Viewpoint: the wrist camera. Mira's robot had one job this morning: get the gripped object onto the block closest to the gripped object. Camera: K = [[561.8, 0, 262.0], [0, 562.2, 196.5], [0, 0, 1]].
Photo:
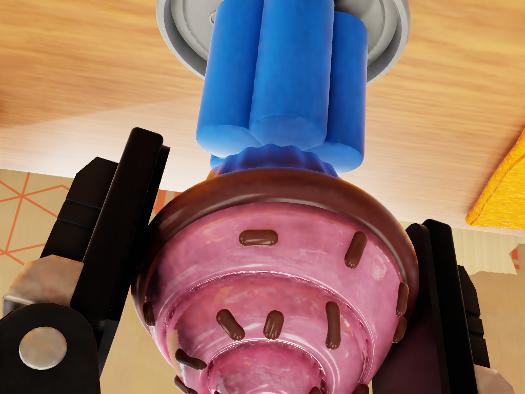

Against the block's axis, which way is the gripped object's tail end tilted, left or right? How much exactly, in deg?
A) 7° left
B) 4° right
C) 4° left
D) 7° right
B
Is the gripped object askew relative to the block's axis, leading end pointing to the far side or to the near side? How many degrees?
Far side, 32°
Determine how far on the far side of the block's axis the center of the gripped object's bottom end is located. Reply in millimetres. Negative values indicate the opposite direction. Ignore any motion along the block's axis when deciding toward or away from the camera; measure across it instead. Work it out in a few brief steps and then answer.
Leading end at (273, 207), block at (276, 159)
Gap along the axis ≈ 11.8 mm
Pushed straight on, it lands at (278, 159)
Its miss has a component of 0.1 px to the near side
Scale that way ≈ 1.95 px/mm
Offset = 0.1 / 1.95 = 0.1 mm
Answer: -0.1
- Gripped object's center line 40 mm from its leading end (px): (274, 353)
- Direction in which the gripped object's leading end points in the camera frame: [0.01, -0.58, 0.82]
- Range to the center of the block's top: 12.9 cm
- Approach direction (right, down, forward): [0.10, -0.92, 0.38]
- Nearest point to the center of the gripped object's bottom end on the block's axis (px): (271, 207)
